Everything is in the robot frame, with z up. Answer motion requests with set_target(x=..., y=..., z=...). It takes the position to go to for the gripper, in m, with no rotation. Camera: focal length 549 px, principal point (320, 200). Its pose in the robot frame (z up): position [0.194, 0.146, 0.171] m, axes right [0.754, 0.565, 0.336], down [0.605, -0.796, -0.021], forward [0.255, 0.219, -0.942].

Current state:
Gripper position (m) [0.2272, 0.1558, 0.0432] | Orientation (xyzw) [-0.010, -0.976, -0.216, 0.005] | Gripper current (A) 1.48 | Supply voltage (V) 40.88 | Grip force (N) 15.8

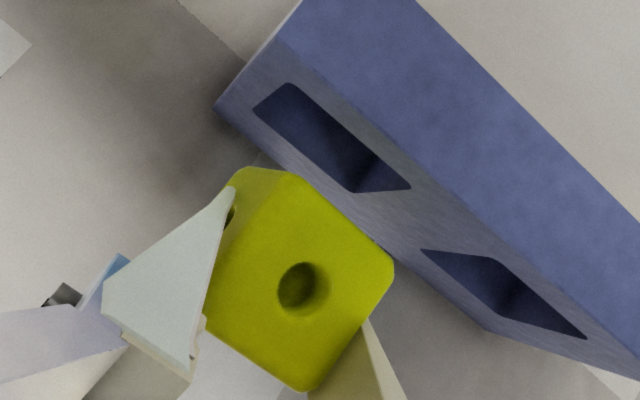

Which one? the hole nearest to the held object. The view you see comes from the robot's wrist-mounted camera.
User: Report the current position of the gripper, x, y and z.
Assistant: [0.2272, 0.1558, 0.0432]

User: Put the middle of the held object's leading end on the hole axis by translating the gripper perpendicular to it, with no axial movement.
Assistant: set_target(x=0.2198, y=0.1558, z=0.0407)

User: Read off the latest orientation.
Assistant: [-0.010, -0.976, -0.216, 0.005]
